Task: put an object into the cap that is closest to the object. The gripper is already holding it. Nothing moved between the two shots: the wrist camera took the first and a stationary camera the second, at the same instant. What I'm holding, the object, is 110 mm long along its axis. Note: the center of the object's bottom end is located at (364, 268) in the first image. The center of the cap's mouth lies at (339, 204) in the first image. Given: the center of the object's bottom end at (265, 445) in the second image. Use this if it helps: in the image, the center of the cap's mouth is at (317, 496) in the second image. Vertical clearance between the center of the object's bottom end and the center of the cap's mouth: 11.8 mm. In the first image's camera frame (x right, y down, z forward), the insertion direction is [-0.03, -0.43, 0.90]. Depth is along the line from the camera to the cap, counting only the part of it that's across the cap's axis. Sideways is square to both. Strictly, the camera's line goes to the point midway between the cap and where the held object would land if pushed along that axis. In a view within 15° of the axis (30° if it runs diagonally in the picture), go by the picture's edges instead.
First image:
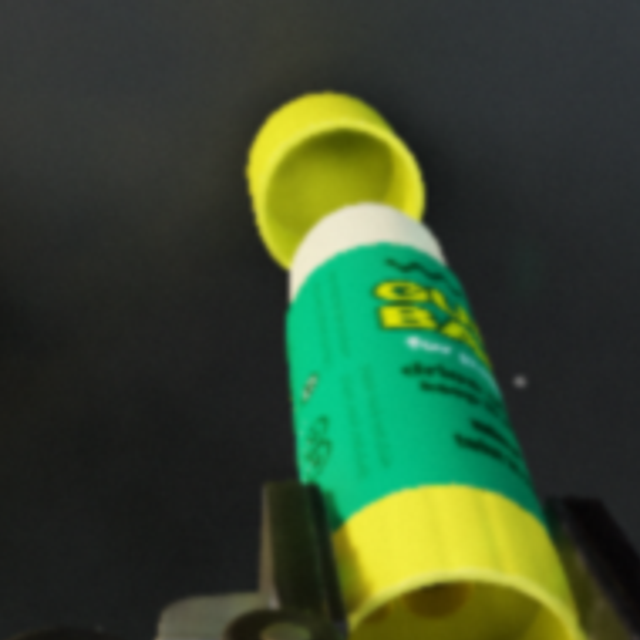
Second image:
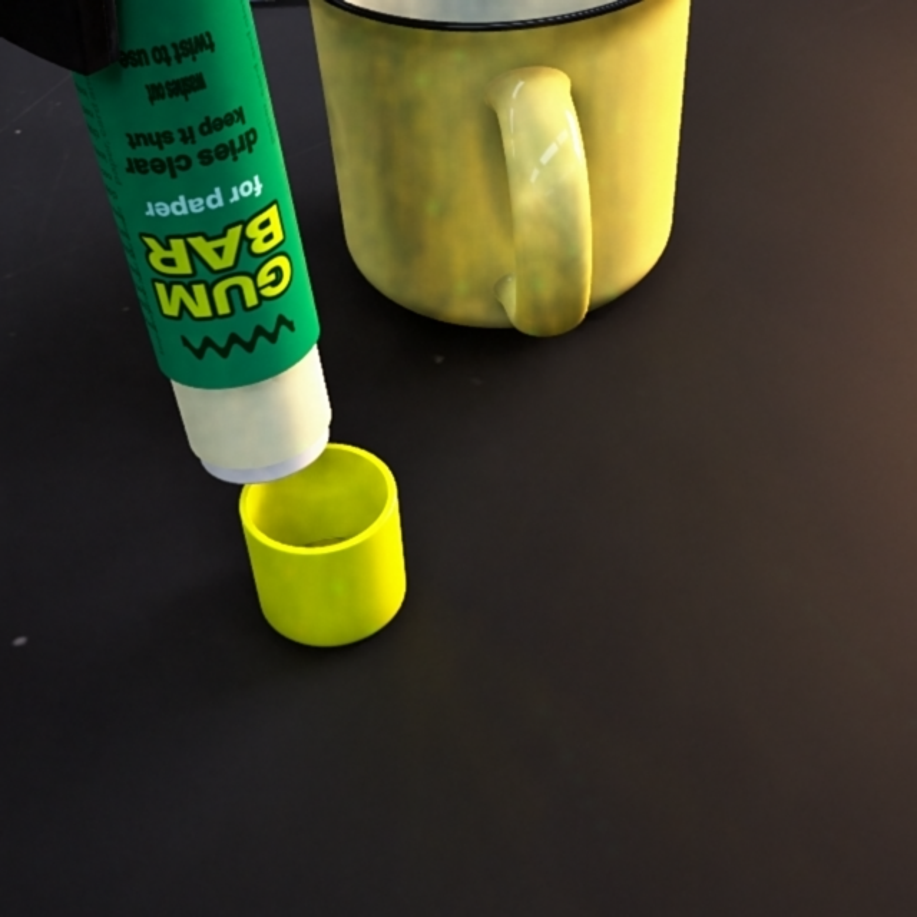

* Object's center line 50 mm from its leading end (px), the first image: (395, 407)
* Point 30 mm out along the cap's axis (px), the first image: (361, 251)
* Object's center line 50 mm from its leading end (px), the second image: (205, 212)
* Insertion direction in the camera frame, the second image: [0.05, 0.73, 0.68]
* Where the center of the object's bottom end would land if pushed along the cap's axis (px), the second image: (273, 490)
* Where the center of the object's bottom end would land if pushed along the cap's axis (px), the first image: (355, 249)

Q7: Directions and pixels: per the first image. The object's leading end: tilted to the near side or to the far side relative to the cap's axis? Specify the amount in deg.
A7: Near side, 5 deg

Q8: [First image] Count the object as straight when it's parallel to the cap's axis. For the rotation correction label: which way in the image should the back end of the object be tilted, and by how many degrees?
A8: Right, 5°

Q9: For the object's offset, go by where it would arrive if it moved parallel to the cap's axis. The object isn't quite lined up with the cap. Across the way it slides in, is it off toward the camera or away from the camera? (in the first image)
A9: away

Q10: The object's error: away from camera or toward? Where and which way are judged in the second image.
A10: Away from the camera.

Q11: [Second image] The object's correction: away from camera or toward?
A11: Toward the camera.

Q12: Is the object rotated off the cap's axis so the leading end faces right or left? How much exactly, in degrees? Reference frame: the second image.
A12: Right, 3 deg

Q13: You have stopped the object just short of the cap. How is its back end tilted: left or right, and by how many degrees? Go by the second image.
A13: Left, 3°
